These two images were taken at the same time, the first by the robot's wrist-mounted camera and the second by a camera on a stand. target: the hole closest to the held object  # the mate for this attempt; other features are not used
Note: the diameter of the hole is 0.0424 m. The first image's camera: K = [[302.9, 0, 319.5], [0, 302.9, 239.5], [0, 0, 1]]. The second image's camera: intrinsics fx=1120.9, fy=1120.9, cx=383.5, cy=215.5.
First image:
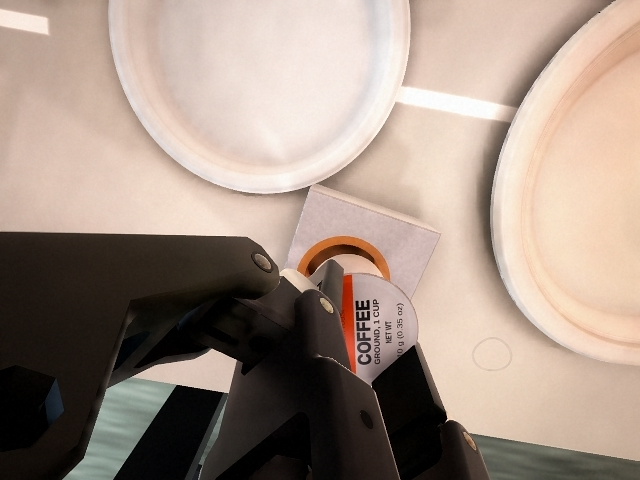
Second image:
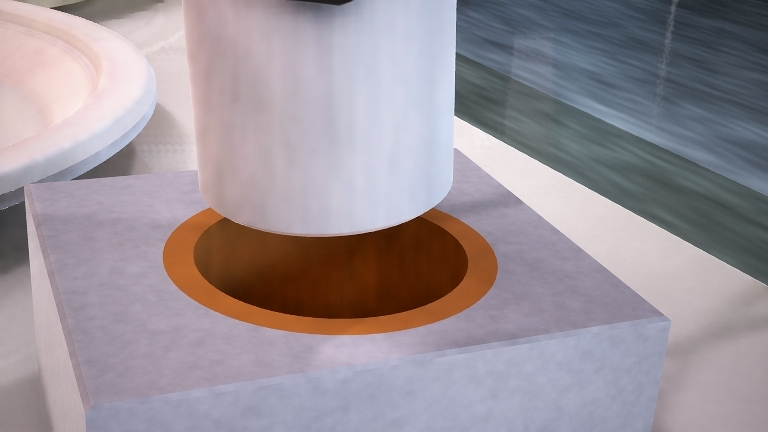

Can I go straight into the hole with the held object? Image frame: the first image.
No. Swing the held object's rear end 4° further from the camera, pivoting on its leading end. Move the held object 1.7 mm to the left. Then slide it straight in.
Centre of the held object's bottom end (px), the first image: (346, 289)
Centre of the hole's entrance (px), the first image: (342, 281)
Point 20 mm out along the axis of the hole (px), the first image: (344, 298)
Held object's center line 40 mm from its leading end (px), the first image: (354, 326)
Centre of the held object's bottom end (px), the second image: (326, 183)
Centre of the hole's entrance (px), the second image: (331, 252)
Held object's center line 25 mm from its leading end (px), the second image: (321, 23)
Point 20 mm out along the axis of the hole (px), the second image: (337, 130)
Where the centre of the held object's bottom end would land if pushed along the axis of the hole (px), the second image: (324, 248)
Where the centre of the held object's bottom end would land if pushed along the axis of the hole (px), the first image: (345, 281)
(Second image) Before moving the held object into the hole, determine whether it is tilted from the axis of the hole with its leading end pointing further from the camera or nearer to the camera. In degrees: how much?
Further, 2°
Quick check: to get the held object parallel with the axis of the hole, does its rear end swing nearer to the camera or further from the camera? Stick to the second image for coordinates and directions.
Further
